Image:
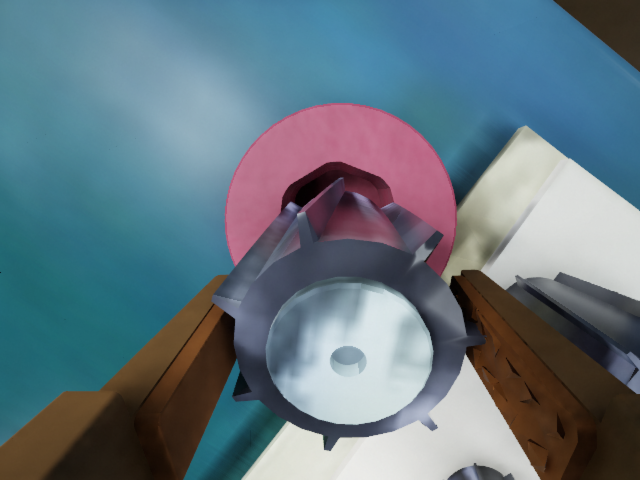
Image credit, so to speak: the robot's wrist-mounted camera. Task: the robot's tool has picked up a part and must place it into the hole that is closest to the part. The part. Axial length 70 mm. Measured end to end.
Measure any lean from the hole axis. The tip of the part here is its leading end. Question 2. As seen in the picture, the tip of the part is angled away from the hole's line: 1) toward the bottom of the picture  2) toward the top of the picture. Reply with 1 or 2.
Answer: 2

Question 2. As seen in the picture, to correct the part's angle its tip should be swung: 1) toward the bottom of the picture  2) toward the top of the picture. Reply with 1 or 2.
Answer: 1

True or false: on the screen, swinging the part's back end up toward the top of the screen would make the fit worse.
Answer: False

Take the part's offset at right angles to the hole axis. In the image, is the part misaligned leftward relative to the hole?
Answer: No

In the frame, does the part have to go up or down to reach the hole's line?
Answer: It has to go up in the frame.
